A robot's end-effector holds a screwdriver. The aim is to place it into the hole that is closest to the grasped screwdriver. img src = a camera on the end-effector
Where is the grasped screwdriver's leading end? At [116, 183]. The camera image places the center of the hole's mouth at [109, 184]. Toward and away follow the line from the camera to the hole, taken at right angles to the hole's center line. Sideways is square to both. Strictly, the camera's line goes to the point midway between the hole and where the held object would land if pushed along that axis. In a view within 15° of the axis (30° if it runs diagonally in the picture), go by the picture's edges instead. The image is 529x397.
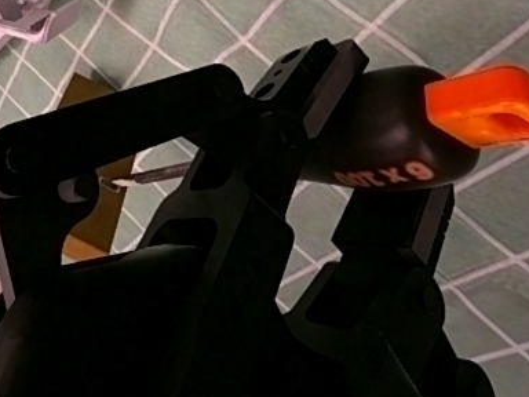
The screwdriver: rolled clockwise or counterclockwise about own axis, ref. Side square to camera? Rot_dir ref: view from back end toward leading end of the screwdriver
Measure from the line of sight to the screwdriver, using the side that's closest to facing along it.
Clockwise

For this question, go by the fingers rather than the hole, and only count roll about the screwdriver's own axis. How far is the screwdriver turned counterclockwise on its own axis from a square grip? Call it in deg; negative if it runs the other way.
+30

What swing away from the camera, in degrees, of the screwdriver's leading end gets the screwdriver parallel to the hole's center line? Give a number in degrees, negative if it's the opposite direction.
-15

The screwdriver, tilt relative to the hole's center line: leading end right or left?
Left
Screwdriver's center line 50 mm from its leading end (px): [164, 173]
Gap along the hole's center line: 7.6 mm
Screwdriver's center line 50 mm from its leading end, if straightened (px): [153, 131]
